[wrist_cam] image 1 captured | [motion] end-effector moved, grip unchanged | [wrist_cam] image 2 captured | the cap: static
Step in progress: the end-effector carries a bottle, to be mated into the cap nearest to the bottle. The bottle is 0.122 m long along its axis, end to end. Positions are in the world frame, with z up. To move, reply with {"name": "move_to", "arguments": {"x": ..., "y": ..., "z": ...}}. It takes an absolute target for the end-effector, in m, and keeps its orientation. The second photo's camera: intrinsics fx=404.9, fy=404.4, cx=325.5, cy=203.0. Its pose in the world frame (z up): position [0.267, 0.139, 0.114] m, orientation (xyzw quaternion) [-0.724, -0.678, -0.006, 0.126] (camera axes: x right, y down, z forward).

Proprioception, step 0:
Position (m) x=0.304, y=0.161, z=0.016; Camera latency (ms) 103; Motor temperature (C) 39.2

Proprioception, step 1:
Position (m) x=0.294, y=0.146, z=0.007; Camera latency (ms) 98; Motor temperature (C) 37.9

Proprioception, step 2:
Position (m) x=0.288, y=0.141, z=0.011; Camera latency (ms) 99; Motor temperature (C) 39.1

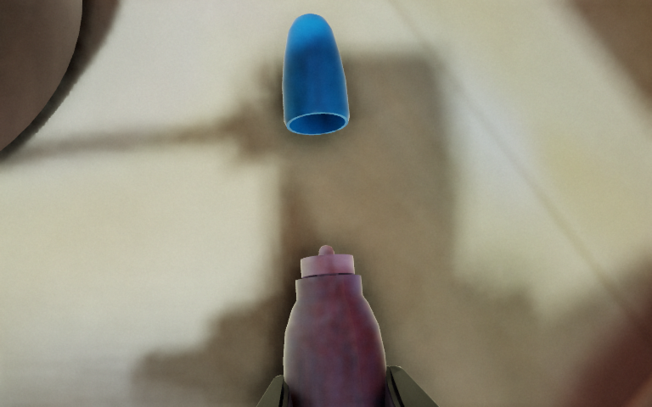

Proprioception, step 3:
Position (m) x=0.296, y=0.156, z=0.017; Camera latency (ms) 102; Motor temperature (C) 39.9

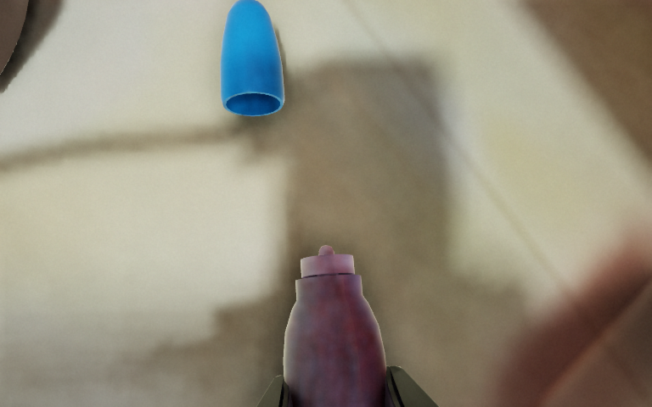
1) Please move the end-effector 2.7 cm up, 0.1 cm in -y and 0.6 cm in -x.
{"name": "move_to", "arguments": {"x": 0.290, "y": 0.155, "z": 0.044}}
